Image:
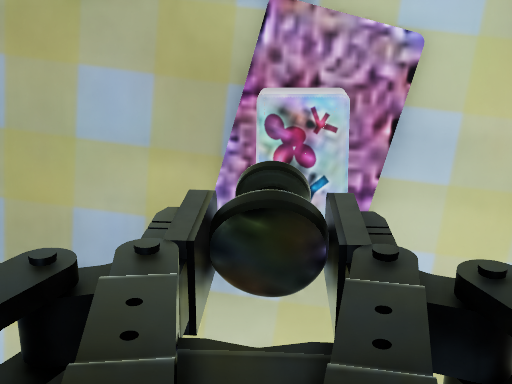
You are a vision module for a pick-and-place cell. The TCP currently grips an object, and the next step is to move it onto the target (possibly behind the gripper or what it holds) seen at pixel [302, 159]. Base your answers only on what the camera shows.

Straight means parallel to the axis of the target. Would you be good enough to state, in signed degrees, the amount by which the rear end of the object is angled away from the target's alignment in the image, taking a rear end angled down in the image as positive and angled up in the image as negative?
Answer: +19°

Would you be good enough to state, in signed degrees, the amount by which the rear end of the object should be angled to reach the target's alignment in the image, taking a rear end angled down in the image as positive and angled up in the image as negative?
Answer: -19°

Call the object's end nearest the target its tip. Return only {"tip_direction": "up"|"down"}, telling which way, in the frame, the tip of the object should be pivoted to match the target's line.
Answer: {"tip_direction": "down"}

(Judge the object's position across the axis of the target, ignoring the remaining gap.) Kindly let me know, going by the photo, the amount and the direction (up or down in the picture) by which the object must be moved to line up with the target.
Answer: Up, 2 mm

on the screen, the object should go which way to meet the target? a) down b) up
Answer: b

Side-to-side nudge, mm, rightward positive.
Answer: 8 mm
